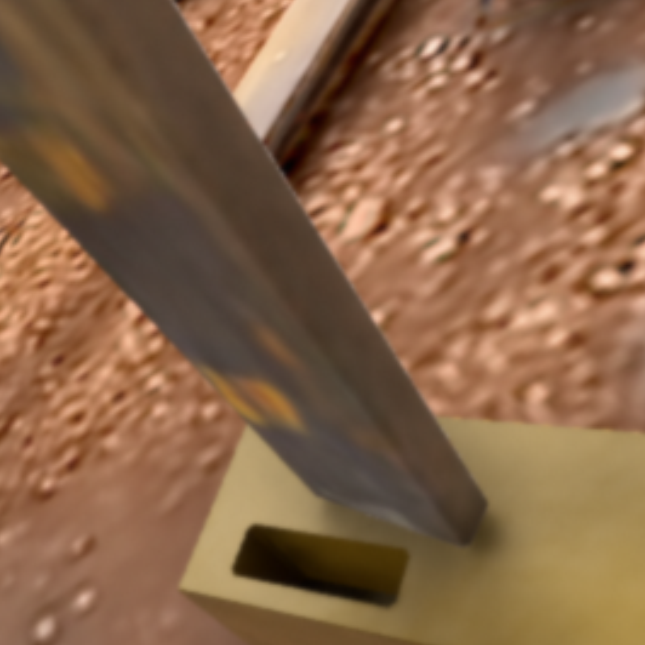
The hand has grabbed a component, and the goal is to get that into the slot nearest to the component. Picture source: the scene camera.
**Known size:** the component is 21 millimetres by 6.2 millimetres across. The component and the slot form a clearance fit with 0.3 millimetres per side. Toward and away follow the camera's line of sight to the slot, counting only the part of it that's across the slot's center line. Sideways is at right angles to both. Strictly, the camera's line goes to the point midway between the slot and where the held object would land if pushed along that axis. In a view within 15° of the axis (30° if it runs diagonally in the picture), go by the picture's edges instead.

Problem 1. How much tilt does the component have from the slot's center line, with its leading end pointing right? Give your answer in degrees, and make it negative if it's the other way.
2
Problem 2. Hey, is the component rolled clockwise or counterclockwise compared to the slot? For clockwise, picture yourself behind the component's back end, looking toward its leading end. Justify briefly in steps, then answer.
Across its leading end, its midline runs from (385, 520) to (408, 473)
Matched to the slot, that would run from (389, 521) to (403, 472)
So it's rolled about 10° clockwise
So: clockwise
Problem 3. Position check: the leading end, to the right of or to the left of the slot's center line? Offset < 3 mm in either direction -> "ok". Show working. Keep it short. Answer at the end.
Leading end at (396, 496), slot at (316, 562)
Gap along the axis ≈ 1.1 mm
Pushed straight in, it lands at (400, 501)
Its miss has a component of 103.4 px right
Scale that way ≈ 8.77 px/mm
Offset = 103.4 / 8.77 = 11.8 mm
So: right
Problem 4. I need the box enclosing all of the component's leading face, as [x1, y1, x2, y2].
[311, 450, 491, 550]
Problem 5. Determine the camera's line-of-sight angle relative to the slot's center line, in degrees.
34 degrees
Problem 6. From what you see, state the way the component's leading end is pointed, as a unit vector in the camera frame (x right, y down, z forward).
[0.43, 0.54, 0.72]
